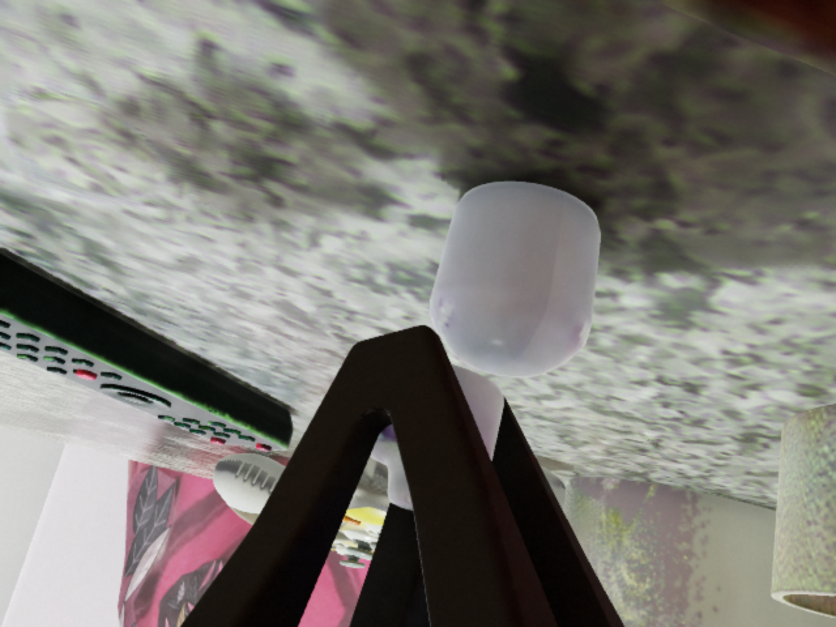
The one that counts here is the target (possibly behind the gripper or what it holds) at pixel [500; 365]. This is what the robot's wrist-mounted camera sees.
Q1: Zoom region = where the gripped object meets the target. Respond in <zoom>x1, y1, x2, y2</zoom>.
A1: <zoom>270, 200, 660, 590</zoom>
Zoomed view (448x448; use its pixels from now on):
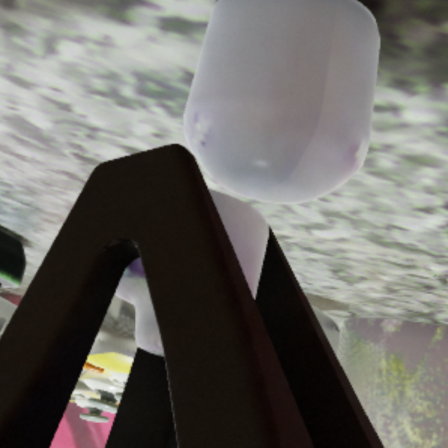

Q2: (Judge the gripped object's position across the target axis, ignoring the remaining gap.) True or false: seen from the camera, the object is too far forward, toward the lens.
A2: True

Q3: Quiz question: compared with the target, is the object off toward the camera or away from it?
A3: Toward it

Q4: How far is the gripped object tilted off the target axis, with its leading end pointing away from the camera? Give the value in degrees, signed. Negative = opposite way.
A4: 5

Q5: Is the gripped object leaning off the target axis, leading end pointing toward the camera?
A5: no
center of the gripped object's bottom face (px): (192, 210)
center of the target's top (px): (264, 190)
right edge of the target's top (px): (319, 201)
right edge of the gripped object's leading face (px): (270, 225)
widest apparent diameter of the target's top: 109 px
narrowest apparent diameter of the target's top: 31 px
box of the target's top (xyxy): [211, 171, 318, 208]
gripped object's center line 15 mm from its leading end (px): (171, 310)
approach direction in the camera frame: [0.21, -0.92, 0.33]
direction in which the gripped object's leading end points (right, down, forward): [0.20, -0.89, 0.41]
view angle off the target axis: 73°
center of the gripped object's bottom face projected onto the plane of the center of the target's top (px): (203, 159)
